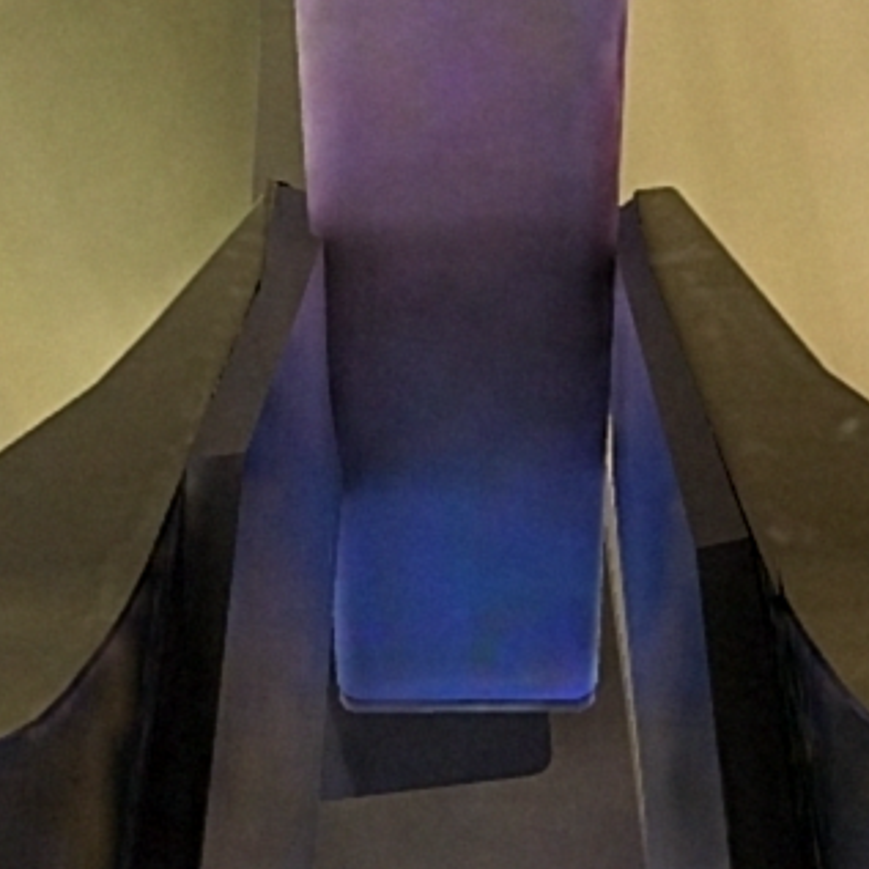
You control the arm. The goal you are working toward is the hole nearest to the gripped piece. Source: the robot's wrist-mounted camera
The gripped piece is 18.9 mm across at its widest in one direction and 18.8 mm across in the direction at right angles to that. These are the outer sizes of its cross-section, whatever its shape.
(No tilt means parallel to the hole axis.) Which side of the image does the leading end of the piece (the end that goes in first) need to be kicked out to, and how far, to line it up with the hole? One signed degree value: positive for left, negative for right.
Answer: -7.4°

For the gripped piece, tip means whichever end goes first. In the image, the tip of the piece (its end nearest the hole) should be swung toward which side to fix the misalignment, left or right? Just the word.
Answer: right

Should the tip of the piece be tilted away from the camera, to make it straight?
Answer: No

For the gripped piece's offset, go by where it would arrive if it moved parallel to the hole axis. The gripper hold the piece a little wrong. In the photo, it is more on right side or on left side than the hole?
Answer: Right side

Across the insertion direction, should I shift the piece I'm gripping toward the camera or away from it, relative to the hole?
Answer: I should shift it away from the camera.

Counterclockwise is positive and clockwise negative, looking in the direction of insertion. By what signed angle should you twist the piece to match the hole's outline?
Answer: +2.4°

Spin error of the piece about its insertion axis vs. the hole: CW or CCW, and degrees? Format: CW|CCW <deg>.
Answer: CW 2.4

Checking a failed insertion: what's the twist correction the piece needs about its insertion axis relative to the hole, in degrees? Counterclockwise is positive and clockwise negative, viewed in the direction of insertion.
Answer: 2.4°
